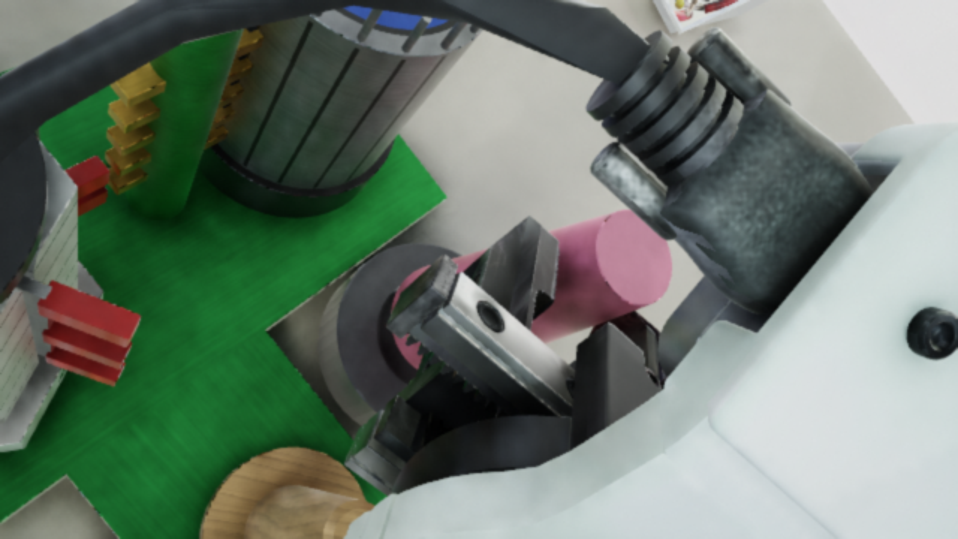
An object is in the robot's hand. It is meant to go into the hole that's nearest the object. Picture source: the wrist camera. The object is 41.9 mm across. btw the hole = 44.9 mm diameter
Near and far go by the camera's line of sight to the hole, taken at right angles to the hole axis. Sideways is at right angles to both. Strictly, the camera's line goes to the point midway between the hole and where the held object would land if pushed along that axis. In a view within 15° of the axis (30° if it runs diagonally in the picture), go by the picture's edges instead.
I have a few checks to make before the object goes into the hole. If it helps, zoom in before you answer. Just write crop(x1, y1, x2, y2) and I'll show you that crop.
crop(300, 130, 700, 530)
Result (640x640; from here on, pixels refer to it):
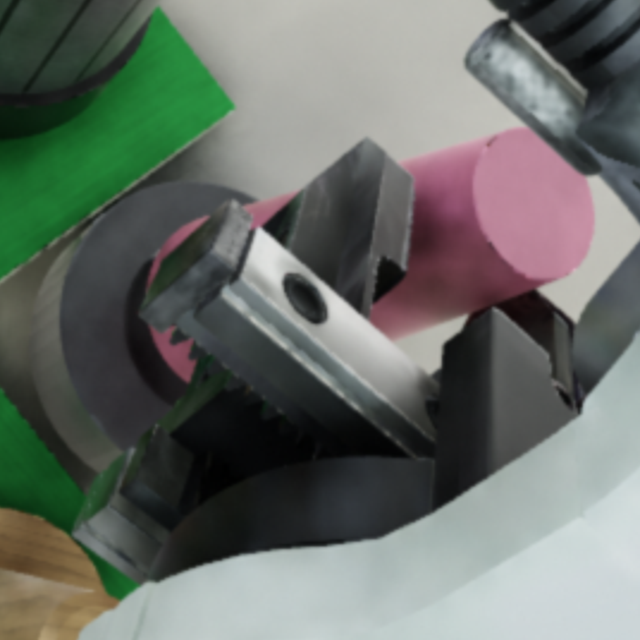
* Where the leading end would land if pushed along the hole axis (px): [196, 324]
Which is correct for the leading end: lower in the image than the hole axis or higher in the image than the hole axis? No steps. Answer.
Higher
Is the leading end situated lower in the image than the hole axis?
No
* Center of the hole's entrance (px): [211, 326]
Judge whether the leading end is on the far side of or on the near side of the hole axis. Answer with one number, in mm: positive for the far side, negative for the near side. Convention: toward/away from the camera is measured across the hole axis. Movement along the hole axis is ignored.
-3.3
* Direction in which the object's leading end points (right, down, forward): [-0.49, 0.21, 0.85]
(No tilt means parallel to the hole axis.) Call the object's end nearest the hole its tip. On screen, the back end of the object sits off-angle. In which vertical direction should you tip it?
Up
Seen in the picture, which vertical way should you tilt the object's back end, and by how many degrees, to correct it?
Up, 5°
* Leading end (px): [230, 305]
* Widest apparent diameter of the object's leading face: 184 px
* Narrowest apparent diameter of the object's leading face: 162 px
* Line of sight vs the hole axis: 28 degrees
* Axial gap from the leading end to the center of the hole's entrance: 19.9 mm
